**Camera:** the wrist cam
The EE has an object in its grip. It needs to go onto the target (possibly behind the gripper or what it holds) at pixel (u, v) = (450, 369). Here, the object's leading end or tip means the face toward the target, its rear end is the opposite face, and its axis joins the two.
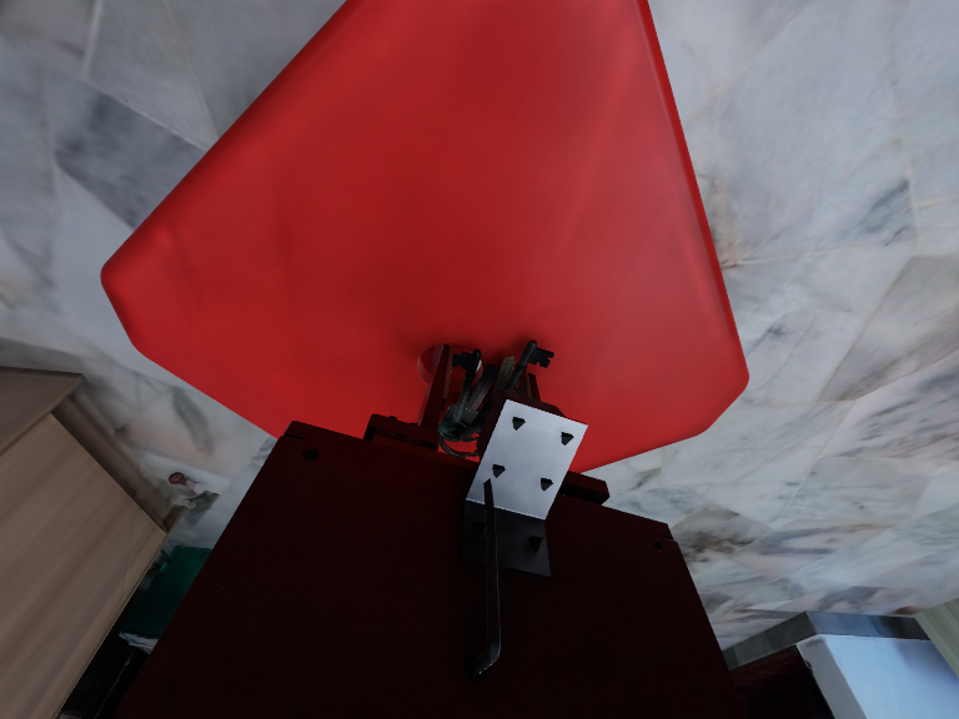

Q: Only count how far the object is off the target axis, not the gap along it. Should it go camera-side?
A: Yes.
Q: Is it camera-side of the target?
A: No.
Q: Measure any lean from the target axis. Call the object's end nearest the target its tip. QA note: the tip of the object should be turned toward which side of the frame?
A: Left
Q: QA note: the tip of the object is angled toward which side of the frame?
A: Right
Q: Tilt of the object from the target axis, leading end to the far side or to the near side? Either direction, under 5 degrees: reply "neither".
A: neither
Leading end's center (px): [476, 396]
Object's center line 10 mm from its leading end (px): [476, 409]
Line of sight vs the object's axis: 43 degrees
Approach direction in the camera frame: [0.01, -0.65, 0.76]
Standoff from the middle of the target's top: 6.1 mm
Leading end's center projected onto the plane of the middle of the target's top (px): [477, 388]
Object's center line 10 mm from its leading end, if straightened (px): [476, 409]
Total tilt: 4 degrees
